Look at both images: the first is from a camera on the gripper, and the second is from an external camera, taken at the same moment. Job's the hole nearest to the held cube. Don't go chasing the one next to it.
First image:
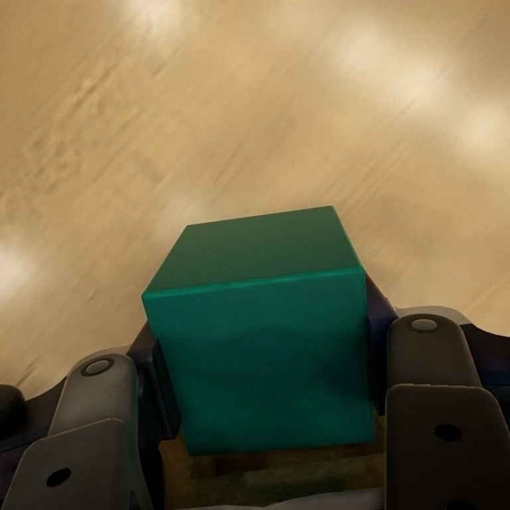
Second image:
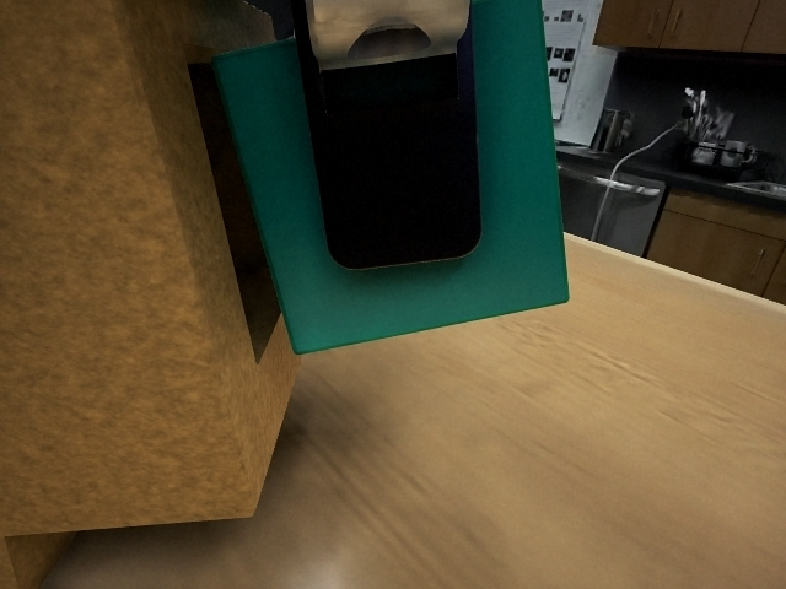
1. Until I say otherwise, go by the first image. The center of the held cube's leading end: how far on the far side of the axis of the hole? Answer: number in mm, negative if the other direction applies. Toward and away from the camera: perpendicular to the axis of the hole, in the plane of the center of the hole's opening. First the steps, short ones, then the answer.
The first image: leading end at x=279, y=386, hole at x=282, y=401
The second image: leading end at x=282, y=200, hole at x=261, y=191
Let g be the gap along the axis, d the offset away from the first image's camera, and s the offset to the right in the first image
s ≈ -0.2 mm
In the first image it looks 4.0 mm out along the axis: 0.81 g + 0.59 d = 4.0
In the second image it looks 2.1 mm across the axis (down is positive): 0.99 d + 0.16 s = 2.1
Solving: g = 3.4 mm, d = 2.2 mm
Final answer: 2.2

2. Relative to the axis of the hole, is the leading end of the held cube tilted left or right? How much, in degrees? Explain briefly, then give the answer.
Leading end at x=279, y=386
30 mm back along its center line: x=264, y=293
If it were straight, that would be at x=266, y=288
The difference has a component of 3.2 px left
At about 3.83 px/mm, that's 3.2 / 3.83 = 0.8 mm
Its back end leans asin(0.8 / 30) = 2° that way, so its leading end points right
Final answer: 2° right

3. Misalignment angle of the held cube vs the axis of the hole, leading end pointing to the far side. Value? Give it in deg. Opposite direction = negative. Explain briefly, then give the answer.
Leading end at x=279, y=386
30 mm back along its center line: x=264, y=293
If it were straight, that would be at x=266, y=288
The difference has a component of 4.3 px to the near side
At about 1.4 px/mm, that's 4.3 / 1.4 = 3.1 mm
Its back end leans asin(3.1 / 30) = 6° that way, so its leading end points to the far side
Final answer: 6

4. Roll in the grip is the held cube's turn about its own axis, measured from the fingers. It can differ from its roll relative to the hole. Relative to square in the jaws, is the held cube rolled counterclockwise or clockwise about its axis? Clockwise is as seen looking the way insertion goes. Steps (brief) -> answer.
Across its leading end, its midline runs from x=203, y=393 to x=358, y=379
Square in the fingers, that would run from x=203, y=395 to x=357, y=376
So it's rolled about 2° clockwise
Final answer: Clockwise

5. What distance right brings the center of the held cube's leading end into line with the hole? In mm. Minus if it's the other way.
0.2

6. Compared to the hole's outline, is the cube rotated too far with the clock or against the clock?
with
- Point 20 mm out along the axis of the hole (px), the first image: x=274, y=337
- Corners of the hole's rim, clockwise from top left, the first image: x=206, y=366, x=343, y=348, x=395, y=452, x=189, y=479
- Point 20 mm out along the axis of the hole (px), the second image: x=368, y=181
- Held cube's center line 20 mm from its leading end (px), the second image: x=386, y=179
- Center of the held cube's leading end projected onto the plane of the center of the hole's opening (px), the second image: x=264, y=202
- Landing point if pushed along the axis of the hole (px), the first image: x=280, y=396

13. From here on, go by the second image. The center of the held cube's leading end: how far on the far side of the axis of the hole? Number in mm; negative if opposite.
0.6

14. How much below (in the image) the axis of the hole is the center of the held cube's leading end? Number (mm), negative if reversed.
2.1
